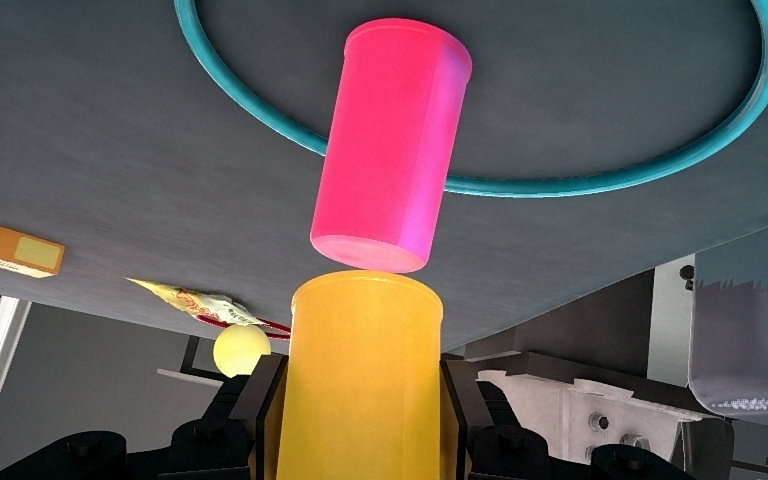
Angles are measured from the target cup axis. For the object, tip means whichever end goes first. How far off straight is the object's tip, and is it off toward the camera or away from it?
18°, away from the camera
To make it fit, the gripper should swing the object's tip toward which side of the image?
Right
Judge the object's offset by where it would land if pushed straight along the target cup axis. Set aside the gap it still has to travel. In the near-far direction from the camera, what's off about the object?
It's too far from the camera.
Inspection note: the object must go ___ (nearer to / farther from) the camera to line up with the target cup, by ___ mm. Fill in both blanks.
Nearer to, 11.5 mm
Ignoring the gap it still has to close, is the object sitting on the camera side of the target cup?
No
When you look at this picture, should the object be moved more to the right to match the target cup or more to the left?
left
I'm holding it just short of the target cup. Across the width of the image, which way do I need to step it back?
To the left.
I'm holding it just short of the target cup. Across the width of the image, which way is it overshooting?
To the right.
